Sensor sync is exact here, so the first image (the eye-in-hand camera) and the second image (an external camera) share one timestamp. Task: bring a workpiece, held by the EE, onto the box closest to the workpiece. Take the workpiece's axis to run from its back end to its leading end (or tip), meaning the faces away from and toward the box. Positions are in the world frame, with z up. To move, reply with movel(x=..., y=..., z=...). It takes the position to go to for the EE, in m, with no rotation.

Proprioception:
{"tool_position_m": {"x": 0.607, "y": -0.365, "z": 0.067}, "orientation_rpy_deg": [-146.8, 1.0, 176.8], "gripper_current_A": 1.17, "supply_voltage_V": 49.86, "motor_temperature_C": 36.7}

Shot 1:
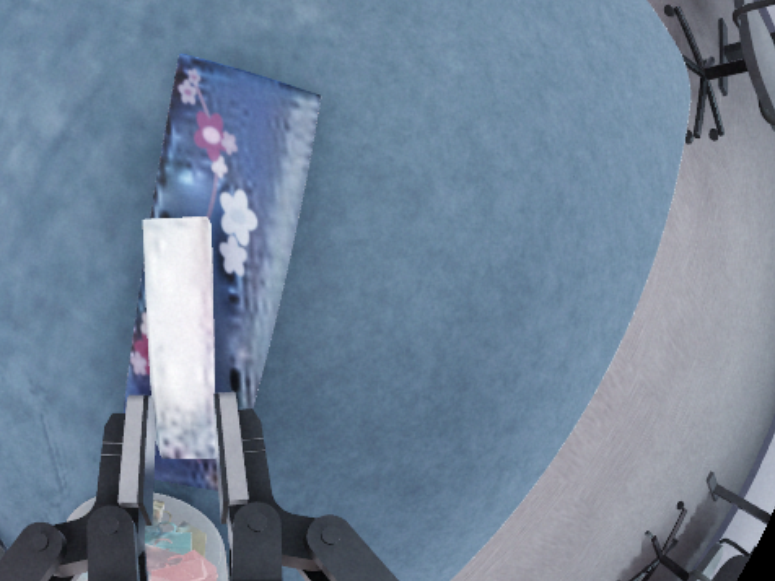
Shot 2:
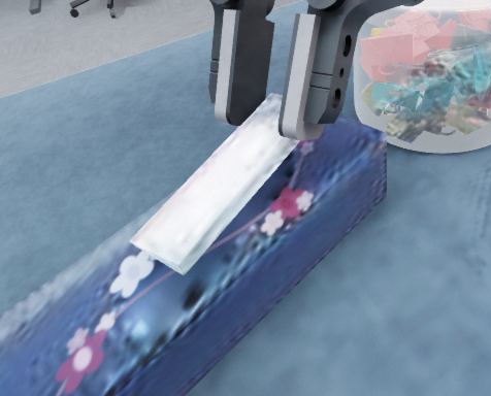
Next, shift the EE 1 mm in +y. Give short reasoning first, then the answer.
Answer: Now at {"x": 0.607, "y": -0.365, "z": 0.067}
Move by {"x": 0.000, "y": 0.001, "z": 0.000}
x: 0.607 + 0.000 = 0.607
y: -0.365 + 0.001 = -0.364
z: 0.067 + 0.000 = 0.067
Answer: movel(x=0.607, y=-0.364, z=0.067)
